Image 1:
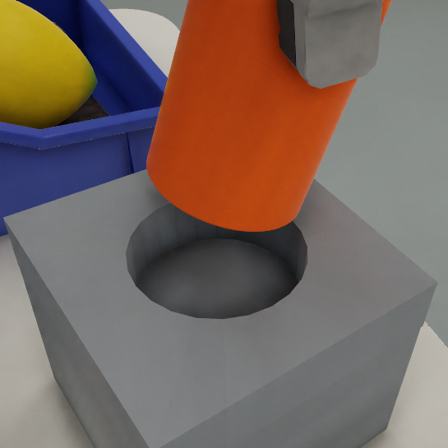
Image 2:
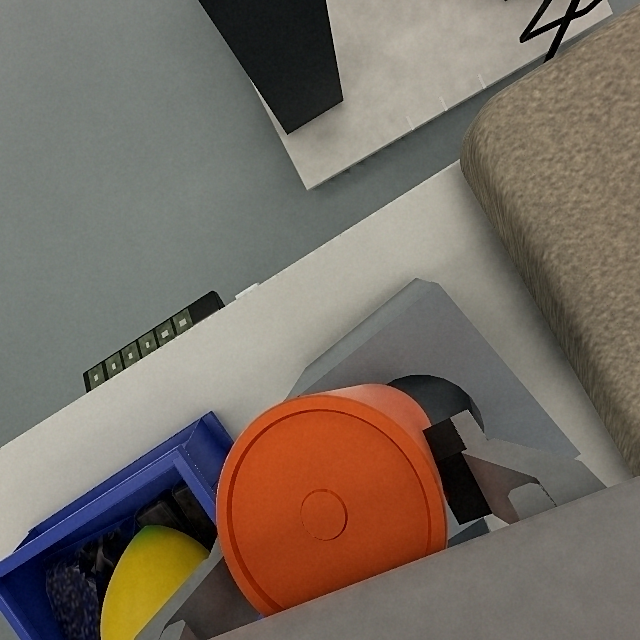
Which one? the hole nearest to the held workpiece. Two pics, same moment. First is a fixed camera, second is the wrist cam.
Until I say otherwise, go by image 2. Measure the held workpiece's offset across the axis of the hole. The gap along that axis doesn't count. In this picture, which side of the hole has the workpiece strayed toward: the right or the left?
It has strayed toward the left.
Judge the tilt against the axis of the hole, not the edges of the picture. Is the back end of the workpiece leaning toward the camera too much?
Yes
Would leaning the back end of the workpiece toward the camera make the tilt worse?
Yes
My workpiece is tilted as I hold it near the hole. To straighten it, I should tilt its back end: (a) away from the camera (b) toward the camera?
a
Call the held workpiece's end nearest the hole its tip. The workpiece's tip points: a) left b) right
b
